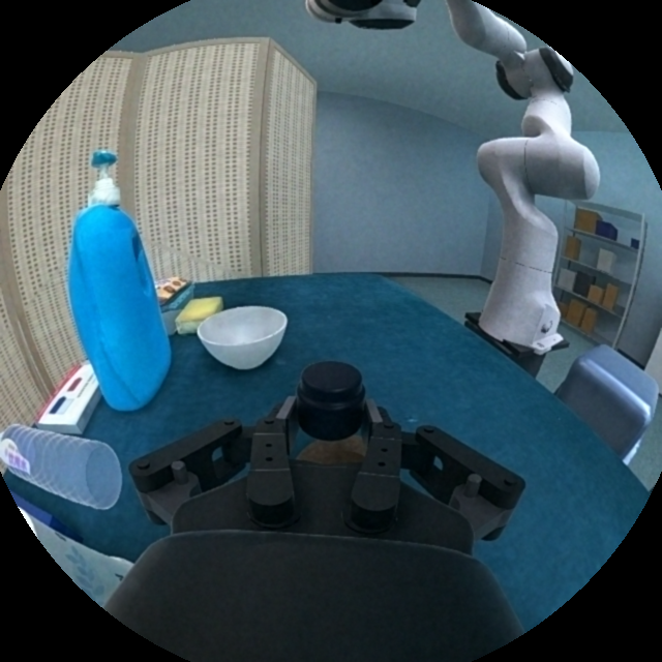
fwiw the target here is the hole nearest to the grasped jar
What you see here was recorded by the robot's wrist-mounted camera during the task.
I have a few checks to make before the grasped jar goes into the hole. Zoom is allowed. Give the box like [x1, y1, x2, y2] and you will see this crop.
[250, 360, 450, 560]
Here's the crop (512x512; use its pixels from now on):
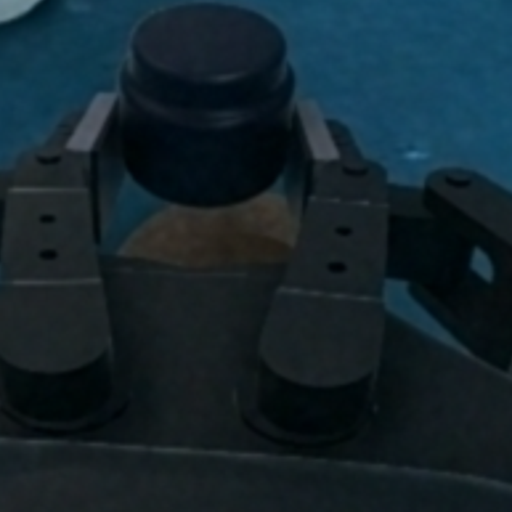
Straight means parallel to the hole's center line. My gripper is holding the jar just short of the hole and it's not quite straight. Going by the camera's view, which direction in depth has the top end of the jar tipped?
Away from the camera
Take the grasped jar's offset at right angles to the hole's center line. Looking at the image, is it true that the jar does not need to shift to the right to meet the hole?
No
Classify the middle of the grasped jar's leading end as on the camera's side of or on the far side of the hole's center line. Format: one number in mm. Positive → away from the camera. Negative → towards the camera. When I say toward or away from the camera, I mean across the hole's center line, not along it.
+19
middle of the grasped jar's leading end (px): (204, 156)
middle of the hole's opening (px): (246, 294)
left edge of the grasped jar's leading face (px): (124, 149)
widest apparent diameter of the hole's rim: 158 px
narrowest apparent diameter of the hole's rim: 128 px
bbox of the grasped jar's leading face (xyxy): [123, 109, 284, 212]
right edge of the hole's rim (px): (325, 296)
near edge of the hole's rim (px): (243, 362)
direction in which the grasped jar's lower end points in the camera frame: [-0.03, 0.94, 0.33]
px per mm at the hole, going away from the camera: 3.1
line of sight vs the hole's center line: 31 degrees
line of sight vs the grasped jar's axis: 50 degrees
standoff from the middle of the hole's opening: 33 mm
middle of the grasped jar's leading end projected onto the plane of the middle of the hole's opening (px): (202, 233)
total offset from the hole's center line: 23 mm
